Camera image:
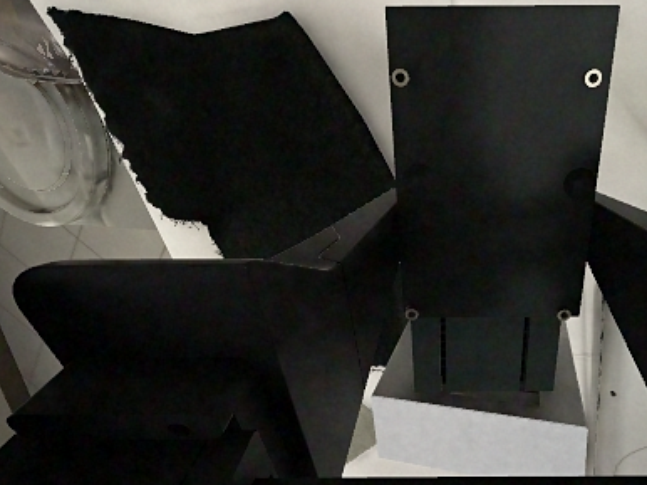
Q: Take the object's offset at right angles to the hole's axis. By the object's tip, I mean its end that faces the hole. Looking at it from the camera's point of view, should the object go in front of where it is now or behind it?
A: behind
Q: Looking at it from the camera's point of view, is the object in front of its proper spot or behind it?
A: front
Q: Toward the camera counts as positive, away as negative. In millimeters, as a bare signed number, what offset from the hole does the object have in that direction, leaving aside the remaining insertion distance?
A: 9.7
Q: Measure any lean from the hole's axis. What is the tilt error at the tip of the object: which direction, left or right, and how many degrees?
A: Left, 2°
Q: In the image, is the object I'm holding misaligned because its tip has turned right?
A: No
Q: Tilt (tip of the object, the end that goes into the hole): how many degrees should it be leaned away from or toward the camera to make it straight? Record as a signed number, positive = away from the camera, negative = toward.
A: -4°
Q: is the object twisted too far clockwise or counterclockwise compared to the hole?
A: counterclockwise
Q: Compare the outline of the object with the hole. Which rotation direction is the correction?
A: Clockwise
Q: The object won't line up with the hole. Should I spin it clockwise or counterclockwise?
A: Spin it 12° clockwise.
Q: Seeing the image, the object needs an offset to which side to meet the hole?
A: The left
